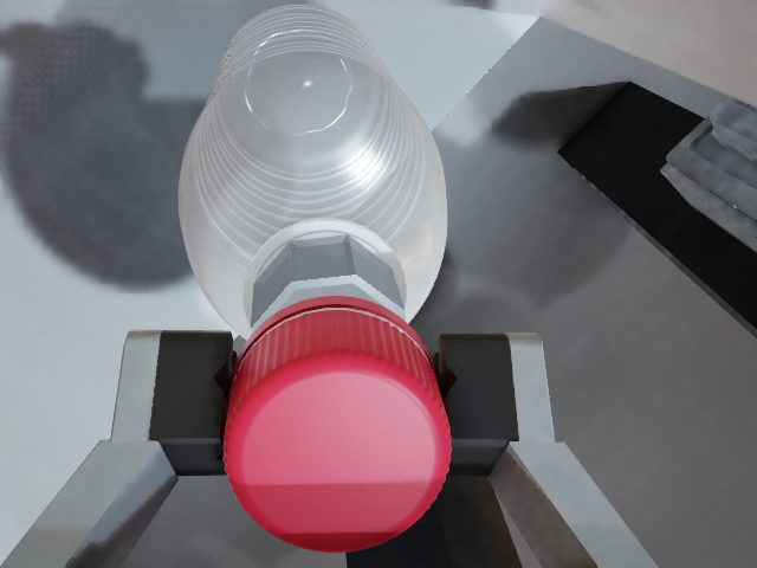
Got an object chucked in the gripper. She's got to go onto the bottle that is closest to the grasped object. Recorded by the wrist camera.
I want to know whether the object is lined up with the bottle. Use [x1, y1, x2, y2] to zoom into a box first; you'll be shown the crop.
[130, 220, 430, 520]
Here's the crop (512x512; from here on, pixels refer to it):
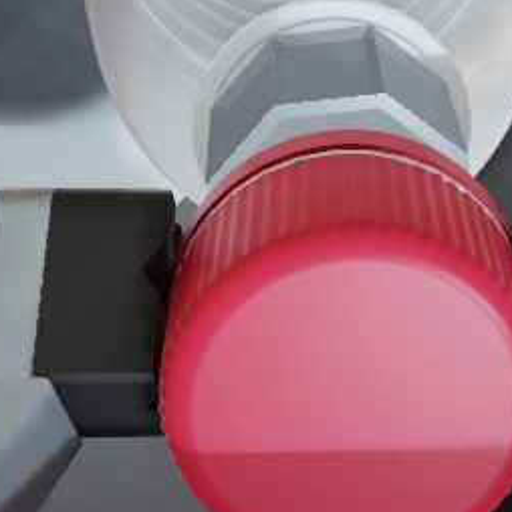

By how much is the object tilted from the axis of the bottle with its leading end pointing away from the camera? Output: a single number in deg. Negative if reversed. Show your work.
If it were straight, the object would be seen about 31° from end-on
It's seen about 25° from end-on
Its back end leans 31 - 25 = 6° towards the camera, so its leading end points away from the camera
Final answer: 6

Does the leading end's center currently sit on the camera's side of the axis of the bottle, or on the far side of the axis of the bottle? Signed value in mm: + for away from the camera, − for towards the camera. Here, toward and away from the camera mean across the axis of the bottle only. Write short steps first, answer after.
Leading end at (348,292), bottle at (343,218)
Gap along the axis ≈ 6.1 mm
Pushed straight on, it lands at (344,258)
Its miss has a component of 40.4 px away from the camera
Scale that way ≈ 9.35 px/mm
Offset = 40.4 / 9.35 = 4.3 mm
Final answer: 4.3

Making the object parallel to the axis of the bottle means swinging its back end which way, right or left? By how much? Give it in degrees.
1° right
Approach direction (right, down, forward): [-0.10, -0.40, 0.91]
